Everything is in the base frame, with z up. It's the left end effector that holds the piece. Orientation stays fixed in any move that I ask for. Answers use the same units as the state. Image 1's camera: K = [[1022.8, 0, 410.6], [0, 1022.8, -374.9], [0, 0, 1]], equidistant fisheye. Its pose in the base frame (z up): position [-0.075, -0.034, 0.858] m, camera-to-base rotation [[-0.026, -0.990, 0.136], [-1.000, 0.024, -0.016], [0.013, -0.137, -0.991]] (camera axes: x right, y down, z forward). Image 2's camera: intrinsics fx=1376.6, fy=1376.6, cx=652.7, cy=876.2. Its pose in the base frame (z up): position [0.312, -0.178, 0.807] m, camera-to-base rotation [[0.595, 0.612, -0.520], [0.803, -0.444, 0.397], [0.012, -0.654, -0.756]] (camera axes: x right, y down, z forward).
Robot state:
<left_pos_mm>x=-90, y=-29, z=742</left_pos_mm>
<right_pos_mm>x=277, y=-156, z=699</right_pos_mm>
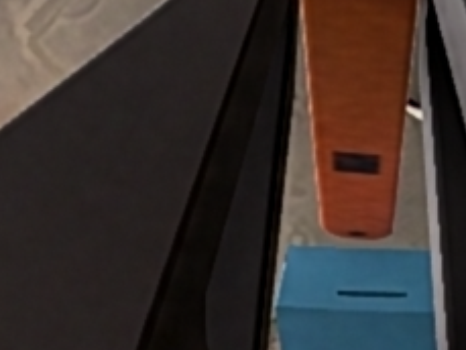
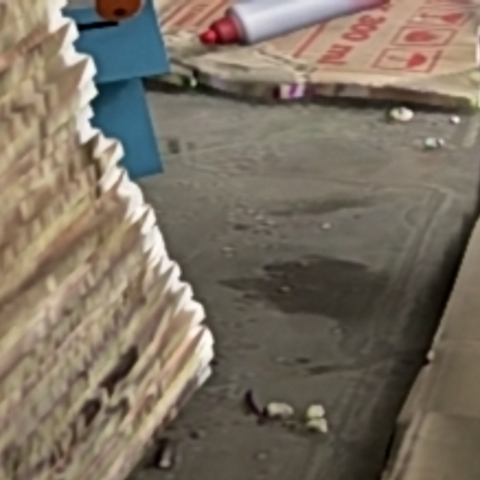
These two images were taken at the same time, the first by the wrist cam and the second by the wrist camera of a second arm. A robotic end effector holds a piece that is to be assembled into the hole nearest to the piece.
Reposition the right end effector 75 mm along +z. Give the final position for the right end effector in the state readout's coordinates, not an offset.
x=277, y=-156, z=774

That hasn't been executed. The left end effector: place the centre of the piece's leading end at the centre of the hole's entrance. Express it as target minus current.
x=-17, y=-2, z=-6
